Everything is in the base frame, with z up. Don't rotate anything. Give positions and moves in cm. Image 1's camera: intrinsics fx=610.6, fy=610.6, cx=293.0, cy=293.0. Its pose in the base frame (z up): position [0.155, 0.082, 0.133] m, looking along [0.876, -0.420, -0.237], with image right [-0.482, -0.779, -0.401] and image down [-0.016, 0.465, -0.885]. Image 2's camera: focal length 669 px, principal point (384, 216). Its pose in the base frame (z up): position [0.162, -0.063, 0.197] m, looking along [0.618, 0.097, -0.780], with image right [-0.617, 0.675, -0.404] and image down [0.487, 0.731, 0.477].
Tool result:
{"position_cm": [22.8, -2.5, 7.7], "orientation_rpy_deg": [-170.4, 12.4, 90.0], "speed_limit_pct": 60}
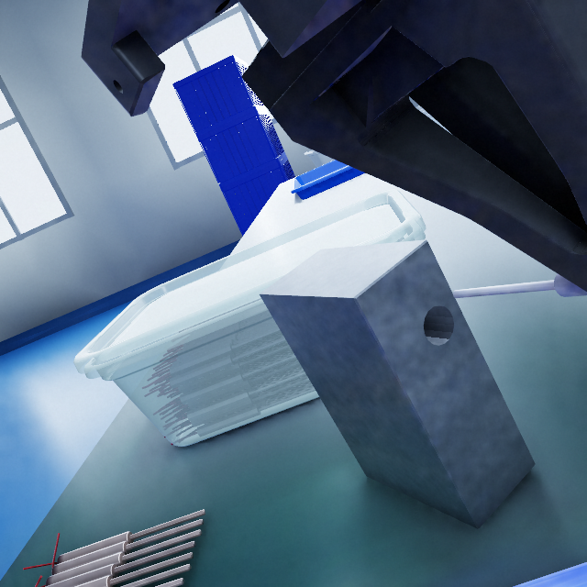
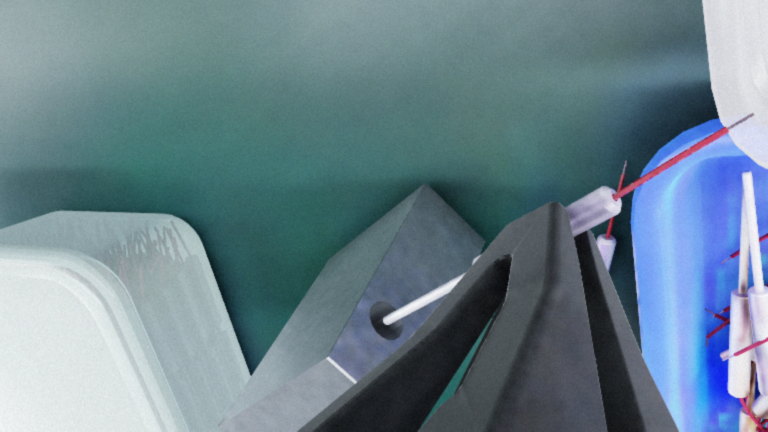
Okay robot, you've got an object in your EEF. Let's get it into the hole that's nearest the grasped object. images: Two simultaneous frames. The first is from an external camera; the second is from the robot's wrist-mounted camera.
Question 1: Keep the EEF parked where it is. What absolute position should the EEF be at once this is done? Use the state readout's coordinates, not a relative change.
[22.8, -2.5, 7.7]
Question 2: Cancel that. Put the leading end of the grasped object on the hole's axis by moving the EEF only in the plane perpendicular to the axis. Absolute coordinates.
[22.8, -2.2, 6.8]
